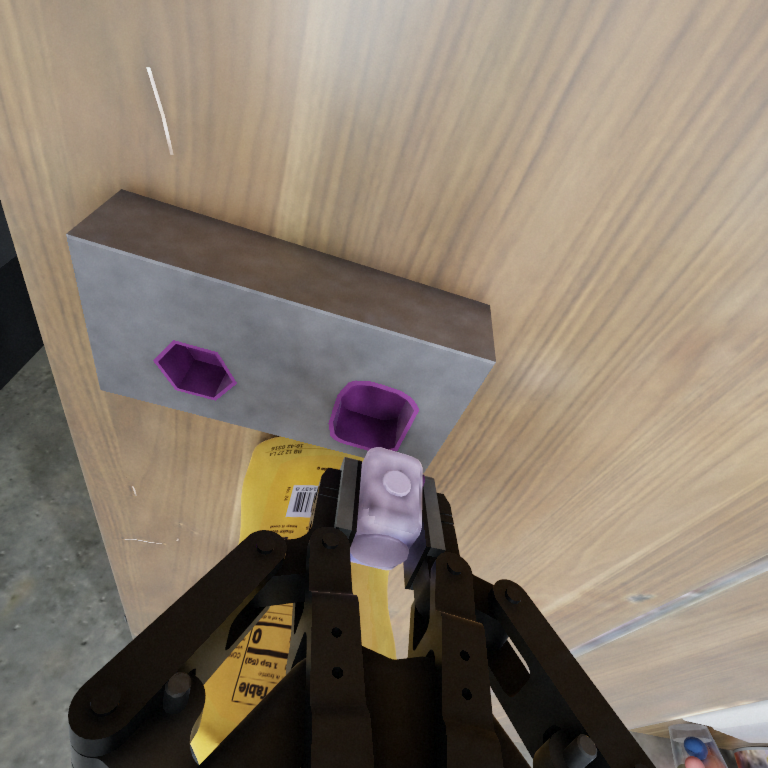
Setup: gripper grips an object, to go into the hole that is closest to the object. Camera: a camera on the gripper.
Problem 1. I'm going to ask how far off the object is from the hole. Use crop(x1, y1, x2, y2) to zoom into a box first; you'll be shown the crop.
crop(230, 270, 530, 570)
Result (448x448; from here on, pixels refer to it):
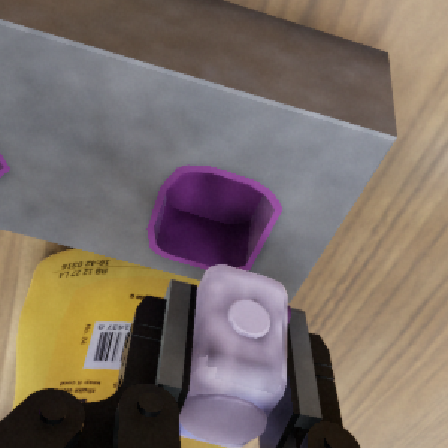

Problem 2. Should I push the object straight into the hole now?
No. Swing the object's back end 3° away from the viewer, pivoting on its leading end. Shift the object 9 mm to the left and 2 mm toward the viewer. Then push it straight in.

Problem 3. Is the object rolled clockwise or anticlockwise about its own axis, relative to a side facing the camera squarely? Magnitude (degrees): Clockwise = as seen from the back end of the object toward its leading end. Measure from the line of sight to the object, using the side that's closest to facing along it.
15° clockwise
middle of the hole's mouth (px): (211,223)
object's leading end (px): (232,301)
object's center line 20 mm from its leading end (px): (227,367)
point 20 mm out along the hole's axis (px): (202,279)
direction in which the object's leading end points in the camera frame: [0.07, -0.66, 0.75]
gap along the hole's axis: 24 mm
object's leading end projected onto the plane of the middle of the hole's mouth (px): (240,231)
